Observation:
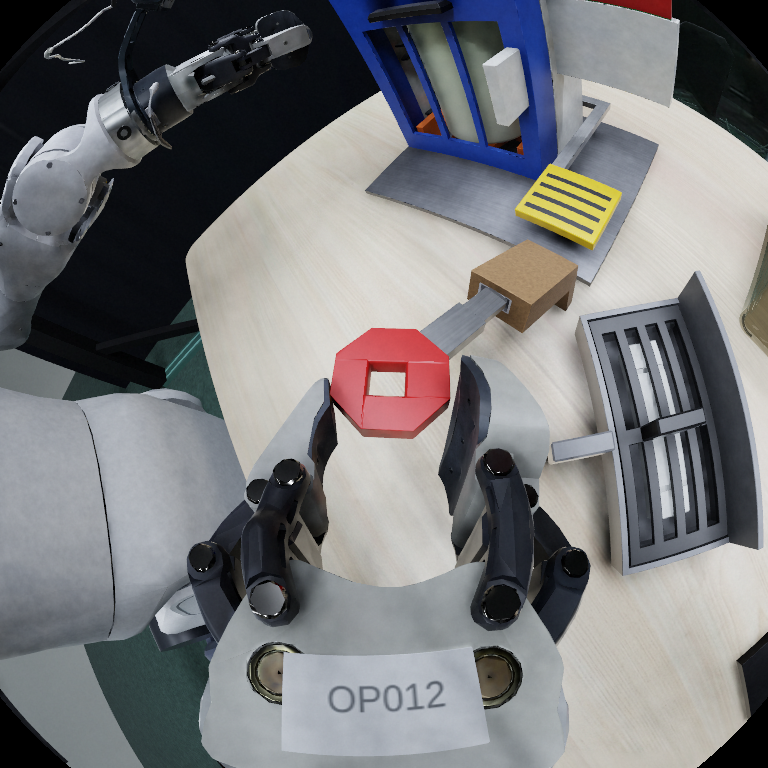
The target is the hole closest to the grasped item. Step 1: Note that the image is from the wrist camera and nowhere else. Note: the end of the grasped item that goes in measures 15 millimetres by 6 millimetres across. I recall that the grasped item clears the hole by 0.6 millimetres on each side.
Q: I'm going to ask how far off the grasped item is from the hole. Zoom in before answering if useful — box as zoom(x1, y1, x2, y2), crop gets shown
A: zoom(410, 210, 550, 350)
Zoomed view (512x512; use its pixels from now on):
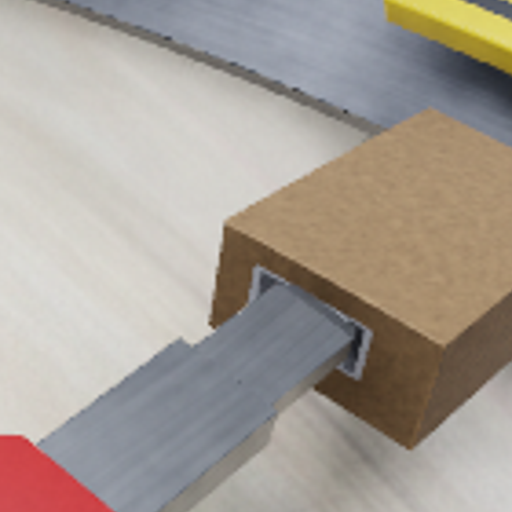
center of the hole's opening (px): (307, 321)
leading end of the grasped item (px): (325, 309)
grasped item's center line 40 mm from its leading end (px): (103, 485)
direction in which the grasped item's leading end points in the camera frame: [0.75, -0.59, 0.29]
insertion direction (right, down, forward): [0.75, -0.54, 0.39]
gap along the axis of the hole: 2.0 mm
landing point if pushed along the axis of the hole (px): (334, 303)
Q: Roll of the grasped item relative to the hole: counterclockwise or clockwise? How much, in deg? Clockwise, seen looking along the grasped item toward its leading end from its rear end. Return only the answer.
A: clockwise, 7 degrees
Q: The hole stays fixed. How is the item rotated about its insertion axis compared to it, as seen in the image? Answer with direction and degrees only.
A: clockwise 7 degrees
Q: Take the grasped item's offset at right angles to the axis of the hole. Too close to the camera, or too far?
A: Too close.
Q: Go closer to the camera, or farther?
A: Farther.
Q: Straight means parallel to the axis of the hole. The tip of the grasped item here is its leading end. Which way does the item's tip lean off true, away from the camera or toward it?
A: Toward
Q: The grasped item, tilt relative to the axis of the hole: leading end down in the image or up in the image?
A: up
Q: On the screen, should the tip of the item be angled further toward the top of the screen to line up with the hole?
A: No
